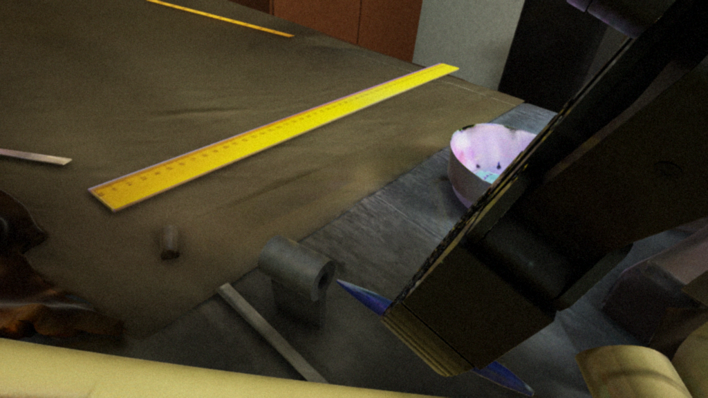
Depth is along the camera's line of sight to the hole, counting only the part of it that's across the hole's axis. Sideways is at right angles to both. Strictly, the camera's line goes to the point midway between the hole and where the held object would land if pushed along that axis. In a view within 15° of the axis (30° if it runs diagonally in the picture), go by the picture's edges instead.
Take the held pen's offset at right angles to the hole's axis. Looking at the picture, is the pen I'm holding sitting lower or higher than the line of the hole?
higher
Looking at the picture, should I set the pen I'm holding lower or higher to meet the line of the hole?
lower
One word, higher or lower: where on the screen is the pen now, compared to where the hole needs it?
higher
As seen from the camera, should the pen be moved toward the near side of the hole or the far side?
far
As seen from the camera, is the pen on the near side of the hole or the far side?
near
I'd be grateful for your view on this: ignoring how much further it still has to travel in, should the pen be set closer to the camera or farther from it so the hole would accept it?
farther
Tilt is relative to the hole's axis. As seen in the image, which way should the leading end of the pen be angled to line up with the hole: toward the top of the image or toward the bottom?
bottom
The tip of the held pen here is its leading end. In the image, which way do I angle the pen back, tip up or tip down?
Tip down
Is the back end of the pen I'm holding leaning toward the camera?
Yes.
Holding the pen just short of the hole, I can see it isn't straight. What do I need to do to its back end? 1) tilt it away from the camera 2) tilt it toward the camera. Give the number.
1
